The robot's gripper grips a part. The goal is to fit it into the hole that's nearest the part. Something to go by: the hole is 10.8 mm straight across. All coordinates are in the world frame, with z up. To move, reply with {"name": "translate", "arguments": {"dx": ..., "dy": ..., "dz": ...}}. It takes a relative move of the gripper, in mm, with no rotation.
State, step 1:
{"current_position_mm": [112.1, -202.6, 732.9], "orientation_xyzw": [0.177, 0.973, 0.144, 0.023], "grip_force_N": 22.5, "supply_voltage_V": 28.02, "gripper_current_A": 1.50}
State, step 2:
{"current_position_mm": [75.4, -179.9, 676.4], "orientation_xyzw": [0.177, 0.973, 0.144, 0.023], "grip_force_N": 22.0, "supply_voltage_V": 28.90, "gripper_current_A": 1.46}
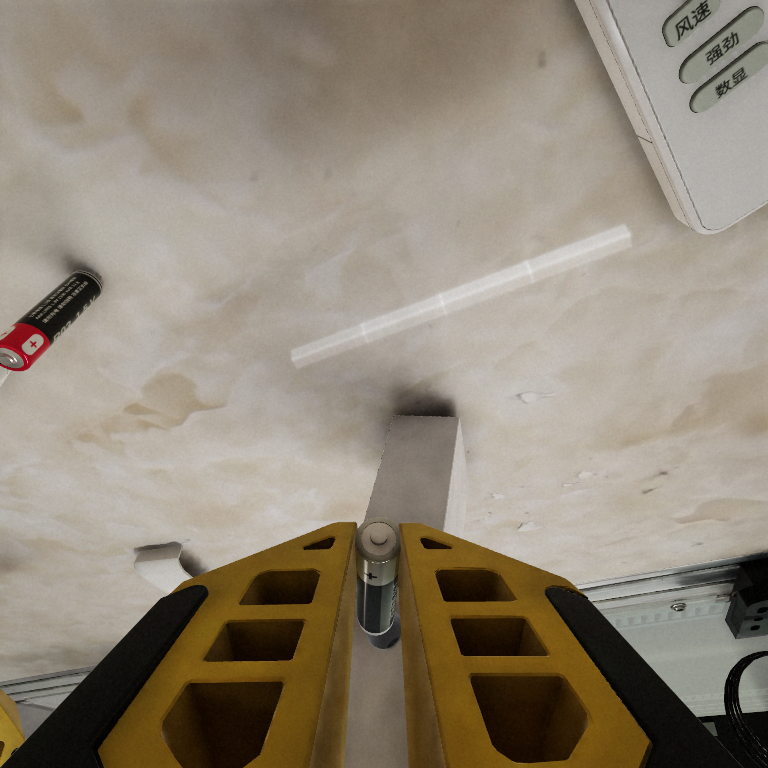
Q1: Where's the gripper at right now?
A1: [75.4, -179.9, 676.4]
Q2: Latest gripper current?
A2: 1.46 A
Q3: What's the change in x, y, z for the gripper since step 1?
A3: [-36.7, 22.7, -56.5]
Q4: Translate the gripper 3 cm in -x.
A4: {"name": "translate", "arguments": {"dx": -30.0, "dy": 0.0, "dz": 0.0}}
